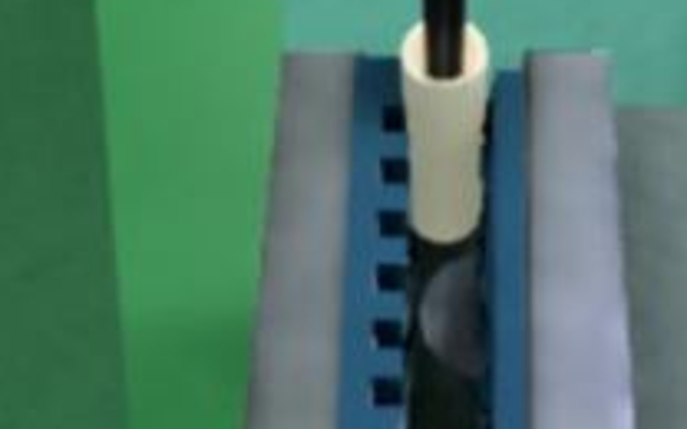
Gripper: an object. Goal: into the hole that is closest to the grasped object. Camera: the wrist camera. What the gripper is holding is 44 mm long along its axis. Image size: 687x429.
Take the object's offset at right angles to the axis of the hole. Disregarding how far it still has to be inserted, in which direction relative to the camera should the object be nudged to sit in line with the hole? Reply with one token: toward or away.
toward
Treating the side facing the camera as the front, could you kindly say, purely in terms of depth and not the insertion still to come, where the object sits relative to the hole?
Behind it
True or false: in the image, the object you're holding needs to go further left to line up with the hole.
False
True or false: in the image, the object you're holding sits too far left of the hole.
True
